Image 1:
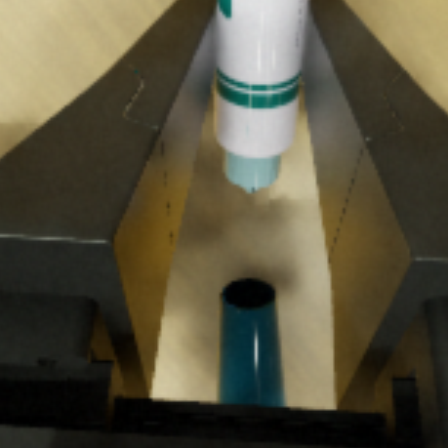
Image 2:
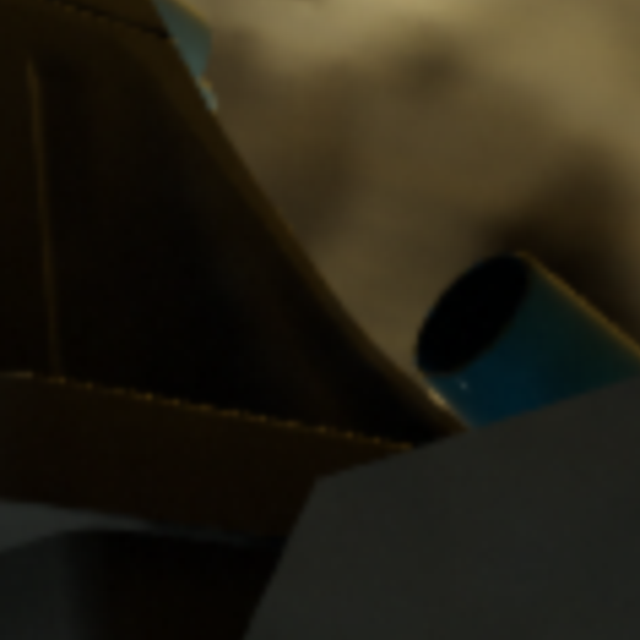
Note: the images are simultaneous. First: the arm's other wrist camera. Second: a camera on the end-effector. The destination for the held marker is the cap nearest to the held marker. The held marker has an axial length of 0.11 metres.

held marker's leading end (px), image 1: (250, 191)
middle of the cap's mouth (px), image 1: (248, 293)
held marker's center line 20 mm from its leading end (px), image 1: (255, 115)
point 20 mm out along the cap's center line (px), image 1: (245, 218)
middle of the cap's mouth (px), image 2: (471, 313)
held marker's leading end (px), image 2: (209, 113)
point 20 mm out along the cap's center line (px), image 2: (304, 153)
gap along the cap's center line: 30.0 mm
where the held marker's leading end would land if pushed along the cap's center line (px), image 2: (470, 363)
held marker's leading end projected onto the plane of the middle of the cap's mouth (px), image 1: (254, 309)
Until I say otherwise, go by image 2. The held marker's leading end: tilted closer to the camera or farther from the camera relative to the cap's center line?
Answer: farther
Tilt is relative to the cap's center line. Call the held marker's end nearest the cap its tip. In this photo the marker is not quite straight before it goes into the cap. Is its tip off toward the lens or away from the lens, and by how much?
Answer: Away from the lens, 14°
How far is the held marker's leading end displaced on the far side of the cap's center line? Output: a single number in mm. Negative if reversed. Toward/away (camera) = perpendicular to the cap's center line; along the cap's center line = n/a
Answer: -5.7
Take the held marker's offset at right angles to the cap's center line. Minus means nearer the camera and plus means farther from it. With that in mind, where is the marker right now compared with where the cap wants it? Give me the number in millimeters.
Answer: -5.7 mm
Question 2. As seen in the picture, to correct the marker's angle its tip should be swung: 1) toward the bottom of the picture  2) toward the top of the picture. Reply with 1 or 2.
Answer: 1
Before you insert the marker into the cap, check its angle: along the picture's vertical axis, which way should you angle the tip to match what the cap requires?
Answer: Down
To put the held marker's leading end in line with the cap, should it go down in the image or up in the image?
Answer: up
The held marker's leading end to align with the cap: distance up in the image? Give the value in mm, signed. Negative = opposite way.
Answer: 3.0
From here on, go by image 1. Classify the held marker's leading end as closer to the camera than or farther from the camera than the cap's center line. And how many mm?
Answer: 6.3 mm closer
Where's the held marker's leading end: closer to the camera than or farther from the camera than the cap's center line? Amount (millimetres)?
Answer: 6.3 mm closer
